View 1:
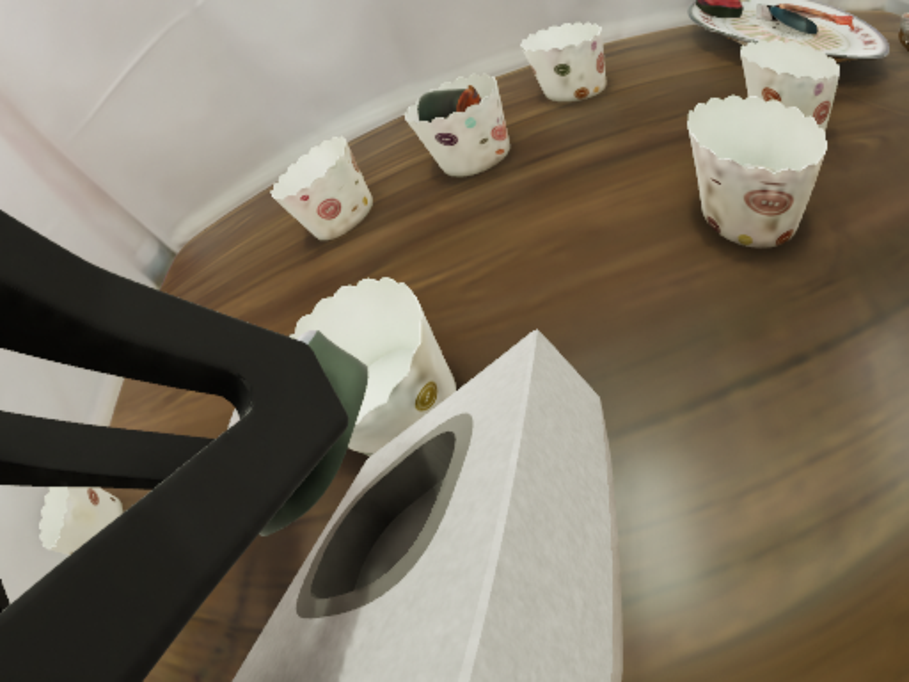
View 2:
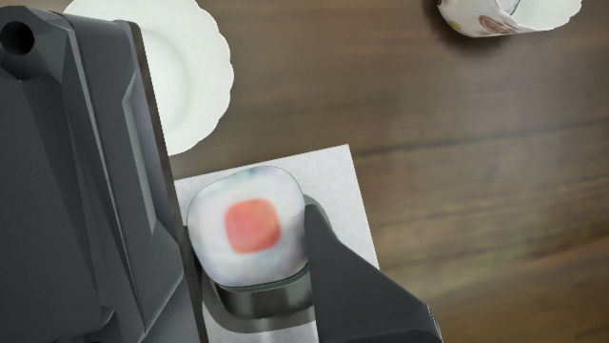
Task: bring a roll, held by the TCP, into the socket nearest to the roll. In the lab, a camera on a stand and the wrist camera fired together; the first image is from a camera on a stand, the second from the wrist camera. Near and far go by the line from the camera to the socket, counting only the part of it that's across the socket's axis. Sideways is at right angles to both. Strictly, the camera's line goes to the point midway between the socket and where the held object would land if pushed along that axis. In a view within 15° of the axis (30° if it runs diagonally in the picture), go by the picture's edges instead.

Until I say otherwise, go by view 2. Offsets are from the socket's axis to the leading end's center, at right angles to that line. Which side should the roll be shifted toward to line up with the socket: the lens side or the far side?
the lens side
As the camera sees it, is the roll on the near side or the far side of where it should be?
the far side
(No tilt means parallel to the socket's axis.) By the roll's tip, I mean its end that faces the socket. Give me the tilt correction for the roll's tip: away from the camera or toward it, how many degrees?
Toward the camera, 14°
